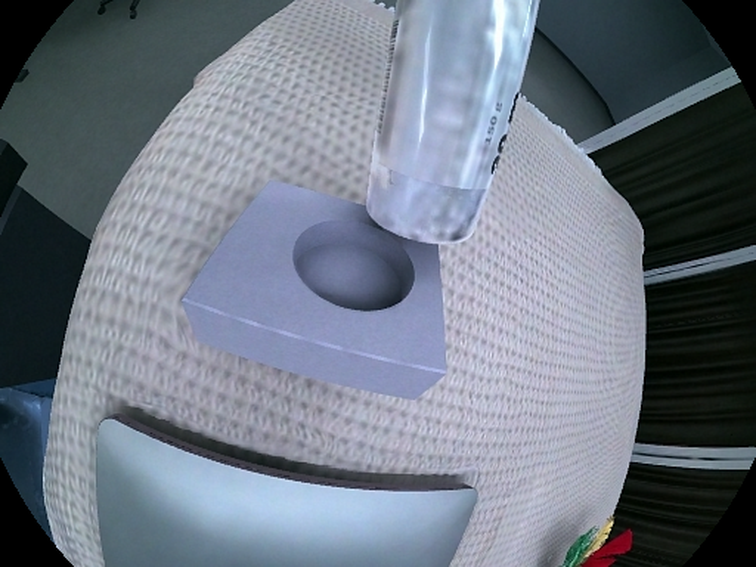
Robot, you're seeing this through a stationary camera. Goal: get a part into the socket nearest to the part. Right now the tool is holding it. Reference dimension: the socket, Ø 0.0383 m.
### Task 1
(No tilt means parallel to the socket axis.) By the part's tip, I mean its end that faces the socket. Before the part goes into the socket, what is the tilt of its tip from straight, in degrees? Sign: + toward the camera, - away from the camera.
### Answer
+6°
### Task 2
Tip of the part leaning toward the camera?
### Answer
Yes
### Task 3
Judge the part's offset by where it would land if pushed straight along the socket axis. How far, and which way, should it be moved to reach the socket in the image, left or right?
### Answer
13.6 mm left
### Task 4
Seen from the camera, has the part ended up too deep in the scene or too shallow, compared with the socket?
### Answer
Too deep
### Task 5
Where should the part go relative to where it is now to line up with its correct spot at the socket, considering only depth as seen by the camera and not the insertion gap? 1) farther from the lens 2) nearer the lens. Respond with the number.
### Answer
2
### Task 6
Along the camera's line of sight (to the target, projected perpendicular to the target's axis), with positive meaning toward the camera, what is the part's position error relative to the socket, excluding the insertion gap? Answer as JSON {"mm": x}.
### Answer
{"mm": -20.3}
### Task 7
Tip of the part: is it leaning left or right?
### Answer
Right.
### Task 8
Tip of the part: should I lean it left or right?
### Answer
Left.
